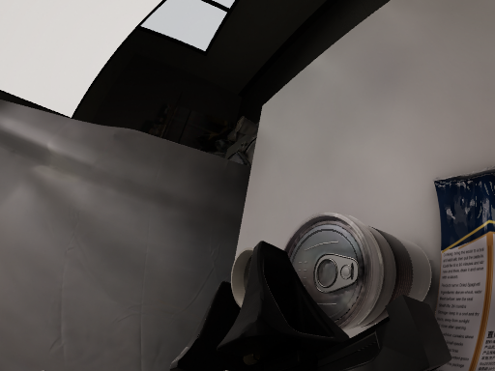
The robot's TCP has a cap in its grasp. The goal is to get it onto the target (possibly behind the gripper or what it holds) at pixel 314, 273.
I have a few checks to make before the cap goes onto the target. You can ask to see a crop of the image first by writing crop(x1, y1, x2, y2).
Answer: crop(160, 121, 410, 371)
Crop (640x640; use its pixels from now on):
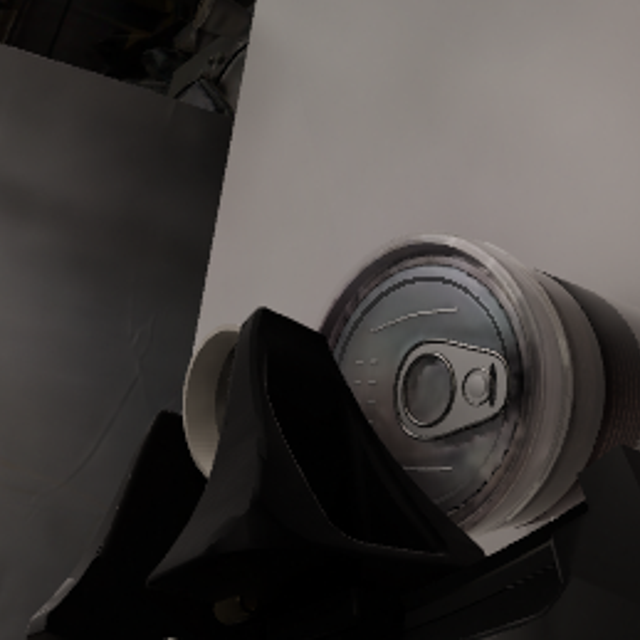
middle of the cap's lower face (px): [261, 405]
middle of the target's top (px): [396, 389]
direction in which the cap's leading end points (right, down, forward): [0.81, 0.25, 0.53]
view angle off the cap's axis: 51°
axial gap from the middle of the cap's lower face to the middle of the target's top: 14.0 mm
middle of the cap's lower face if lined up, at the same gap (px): [350, 384]
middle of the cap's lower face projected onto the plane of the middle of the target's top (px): [305, 410]

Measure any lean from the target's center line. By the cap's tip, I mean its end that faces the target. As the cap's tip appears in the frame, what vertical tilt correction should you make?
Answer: Tip tilted down

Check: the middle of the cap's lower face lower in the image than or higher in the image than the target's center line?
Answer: lower

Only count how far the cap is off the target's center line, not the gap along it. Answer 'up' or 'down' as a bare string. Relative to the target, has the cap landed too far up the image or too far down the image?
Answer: down

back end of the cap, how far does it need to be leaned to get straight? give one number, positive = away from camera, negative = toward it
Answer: +6°

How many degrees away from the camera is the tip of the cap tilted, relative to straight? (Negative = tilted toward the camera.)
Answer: 6°

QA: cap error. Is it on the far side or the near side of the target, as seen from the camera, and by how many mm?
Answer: Far side, 32.0 mm

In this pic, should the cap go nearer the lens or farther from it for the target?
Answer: Nearer
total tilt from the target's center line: 8°
